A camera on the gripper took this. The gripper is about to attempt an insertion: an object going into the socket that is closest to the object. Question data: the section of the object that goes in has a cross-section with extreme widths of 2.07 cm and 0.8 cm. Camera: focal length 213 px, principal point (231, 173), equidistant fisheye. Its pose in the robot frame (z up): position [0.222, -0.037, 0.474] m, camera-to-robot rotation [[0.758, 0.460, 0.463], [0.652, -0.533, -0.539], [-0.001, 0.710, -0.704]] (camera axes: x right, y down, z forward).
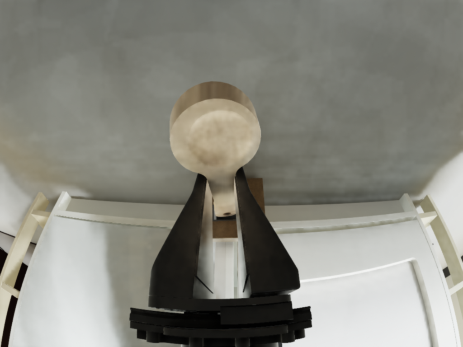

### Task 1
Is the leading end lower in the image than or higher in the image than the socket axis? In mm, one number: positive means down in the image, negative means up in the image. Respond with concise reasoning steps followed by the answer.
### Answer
Leading end at (226, 212), socket at (227, 212)
Gap along the axis ≈ 4.7 mm
Pushed straight in, it lands at (226, 213)
Its miss has a component of 0.8 px down in the image
Scale that way ≈ 1.02 px/mm
Offset = 0.8 / 1.02 = 0.8 mm
Answer: 0.8
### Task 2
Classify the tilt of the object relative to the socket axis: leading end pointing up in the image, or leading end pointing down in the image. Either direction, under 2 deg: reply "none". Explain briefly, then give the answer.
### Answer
Leading end at (226, 212)
50 mm back along its center line: (223, 195)
If it were straight, that would be at (224, 196)
The difference has a component of 0.5 px up in the image
At about 1.34 px/mm, that's 0.5 / 1.34 = 0.4 mm
Its tail end leans asin(0.4 / 50) = 0° that way
Answer: none
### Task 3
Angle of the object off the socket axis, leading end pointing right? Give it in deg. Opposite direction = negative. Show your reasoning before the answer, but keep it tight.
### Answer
Leading end at (226, 212)
50 mm back along its center line: (223, 195)
If it were straight, that would be at (224, 196)
The difference has a component of 0.8 px left
At about 1.41 px/mm, that's 0.8 / 1.41 = 0.6 mm
Its tail end leans asin(0.6 / 50) = 1° that way, so its leading end points right
Answer: 1
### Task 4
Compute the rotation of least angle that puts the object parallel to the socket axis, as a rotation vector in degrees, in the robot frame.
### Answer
[0, 0, -1]
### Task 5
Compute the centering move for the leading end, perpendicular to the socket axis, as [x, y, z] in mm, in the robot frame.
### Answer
[0.3, 0.6, -0.8]
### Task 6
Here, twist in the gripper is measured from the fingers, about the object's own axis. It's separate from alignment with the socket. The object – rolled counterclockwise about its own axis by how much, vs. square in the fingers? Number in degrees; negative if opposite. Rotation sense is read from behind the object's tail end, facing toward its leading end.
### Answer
7
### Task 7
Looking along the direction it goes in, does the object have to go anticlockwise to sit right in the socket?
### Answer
No
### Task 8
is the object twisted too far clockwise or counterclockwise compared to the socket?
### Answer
counterclockwise
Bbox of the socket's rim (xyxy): [213, 205, 241, 219]
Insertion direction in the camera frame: [0.01, 0.40, 0.92]
